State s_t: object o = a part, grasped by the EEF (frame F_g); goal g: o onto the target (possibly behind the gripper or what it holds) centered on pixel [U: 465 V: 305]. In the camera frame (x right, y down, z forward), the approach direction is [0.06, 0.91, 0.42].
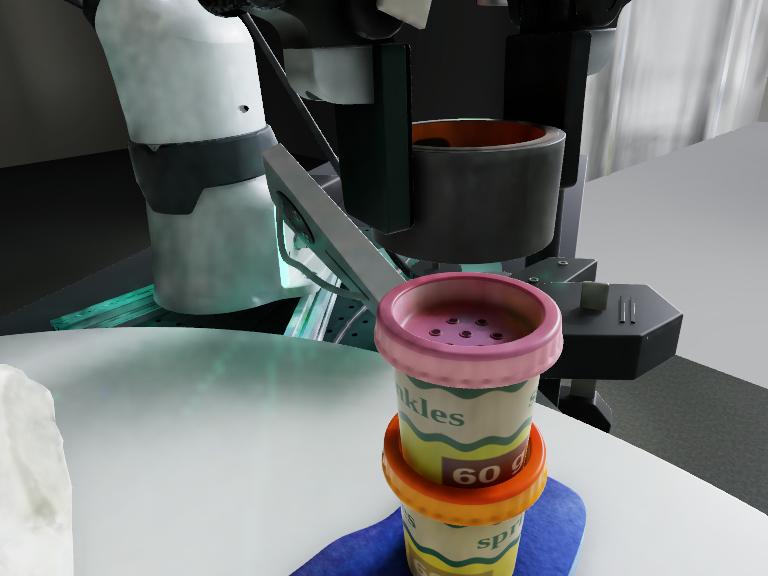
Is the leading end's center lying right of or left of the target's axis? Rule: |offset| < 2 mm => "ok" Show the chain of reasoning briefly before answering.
Leading end at [460, 231], target at [465, 305]
Gap along the axis ≈ 20.1 mm
Pushed straight on, it lands at [460, 299]
Its miss has a component of 5.5 px left
Scale that way ≈ 3.66 px/mm
Offset = 5.5 / 3.66 = 1.5 mm
Final answer: ok
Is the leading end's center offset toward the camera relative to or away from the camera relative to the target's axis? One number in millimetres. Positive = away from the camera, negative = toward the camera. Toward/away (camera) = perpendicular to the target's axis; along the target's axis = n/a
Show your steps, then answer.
Leading end at [460, 231], target at [465, 305]
Gap along the axis ≈ 20.1 mm
Pushed straight on, it lands at [460, 299]
Its miss has a component of 5.4 px away from the camera
Scale that way ≈ 1.62 px/mm
Offset = 5.4 / 1.62 = 3.3 mm
Final answer: 3.3
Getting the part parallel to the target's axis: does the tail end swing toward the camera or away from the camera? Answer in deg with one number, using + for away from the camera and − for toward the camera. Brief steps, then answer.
If it were straight, the part would be seen about 71° from end-on
It's seen about 70° from end-on
Its tail end leans 71 - 70 = 1° toward the camera, so its leading end points away from the camera
Final answer: 1
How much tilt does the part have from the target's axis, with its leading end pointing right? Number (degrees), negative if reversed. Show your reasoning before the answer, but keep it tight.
Leading end at [460, 231]
20 mm back along its center line: [462, 154]
If it were straight, that would be at [460, 154]
The difference has a component of 1.9 px right
At about 4.09 px/mm, that's 1.9 / 4.09 = 0.5 mm
Its tail end leans asin(0.5 / 20) = 1° that way, so its leading end points left
Final answer: -1
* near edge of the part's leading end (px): [459, 267]
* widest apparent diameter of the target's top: 184 px
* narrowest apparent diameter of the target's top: 84 px
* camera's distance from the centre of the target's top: 14.6 cm
